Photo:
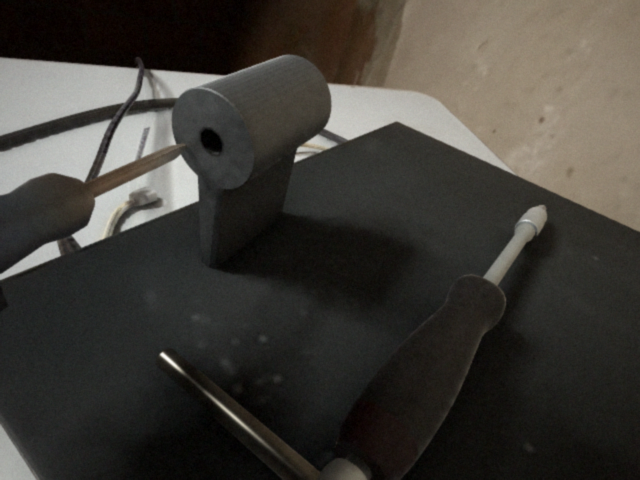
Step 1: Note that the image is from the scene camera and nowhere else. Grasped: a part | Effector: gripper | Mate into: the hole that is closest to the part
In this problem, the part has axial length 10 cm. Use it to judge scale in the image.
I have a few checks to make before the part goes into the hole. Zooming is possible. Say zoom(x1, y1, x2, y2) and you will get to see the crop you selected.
zoom(90, 60, 250, 220)
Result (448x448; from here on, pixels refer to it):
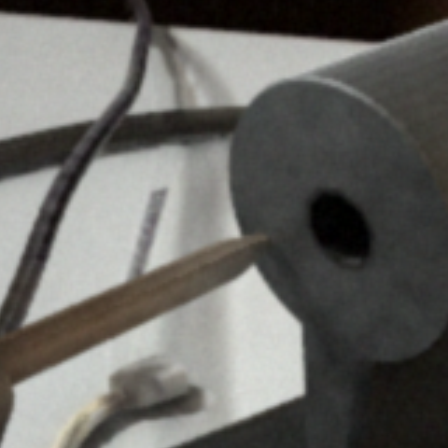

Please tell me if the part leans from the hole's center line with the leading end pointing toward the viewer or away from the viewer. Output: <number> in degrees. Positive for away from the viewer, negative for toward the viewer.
4

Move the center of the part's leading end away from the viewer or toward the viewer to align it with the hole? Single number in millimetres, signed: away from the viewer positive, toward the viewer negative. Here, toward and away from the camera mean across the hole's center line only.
-10.7

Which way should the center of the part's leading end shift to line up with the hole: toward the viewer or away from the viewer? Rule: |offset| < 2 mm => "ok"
Toward

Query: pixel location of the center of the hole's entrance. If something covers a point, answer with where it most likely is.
(339, 229)

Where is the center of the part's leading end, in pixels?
(267, 241)

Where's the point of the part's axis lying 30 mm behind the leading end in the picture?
(38, 349)

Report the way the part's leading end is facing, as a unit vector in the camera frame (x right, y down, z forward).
[0.42, -0.48, 0.77]

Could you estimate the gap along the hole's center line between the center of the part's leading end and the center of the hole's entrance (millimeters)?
0.1 mm

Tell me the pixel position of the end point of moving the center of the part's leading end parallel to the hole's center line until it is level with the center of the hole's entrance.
(268, 240)

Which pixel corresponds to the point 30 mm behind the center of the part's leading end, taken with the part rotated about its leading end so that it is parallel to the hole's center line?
(28, 359)

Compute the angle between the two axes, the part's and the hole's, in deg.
4 degrees
